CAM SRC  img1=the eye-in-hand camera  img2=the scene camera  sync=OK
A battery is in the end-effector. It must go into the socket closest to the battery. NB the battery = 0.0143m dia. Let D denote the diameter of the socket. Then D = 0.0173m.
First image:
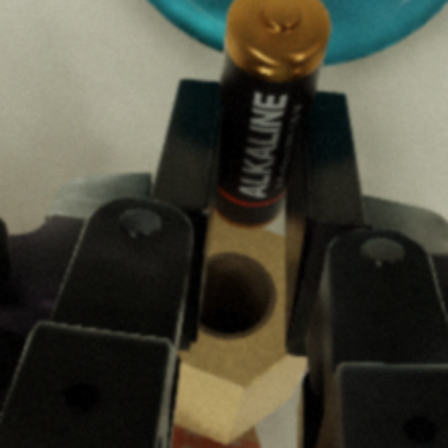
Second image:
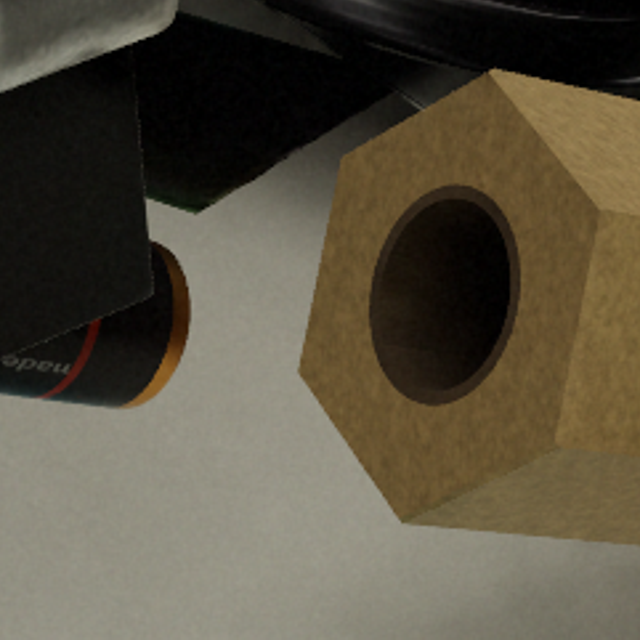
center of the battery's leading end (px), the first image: (247, 196)
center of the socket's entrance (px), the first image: (229, 295)
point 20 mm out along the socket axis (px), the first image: (235, 254)
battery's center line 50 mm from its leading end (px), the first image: (280, 11)
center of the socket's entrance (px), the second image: (443, 294)
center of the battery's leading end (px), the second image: (142, 325)
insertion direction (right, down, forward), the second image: [0.68, 0.18, 0.71]
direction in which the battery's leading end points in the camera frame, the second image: [0.68, 0.19, 0.71]
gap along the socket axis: 30.1 mm
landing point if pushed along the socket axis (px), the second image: (411, 362)
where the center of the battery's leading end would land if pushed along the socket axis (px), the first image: (236, 265)
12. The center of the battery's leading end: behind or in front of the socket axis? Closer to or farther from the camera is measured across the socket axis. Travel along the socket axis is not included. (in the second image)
behind
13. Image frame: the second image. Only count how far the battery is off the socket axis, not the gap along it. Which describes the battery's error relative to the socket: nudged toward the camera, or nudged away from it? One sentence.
It's nudged away from the camera.
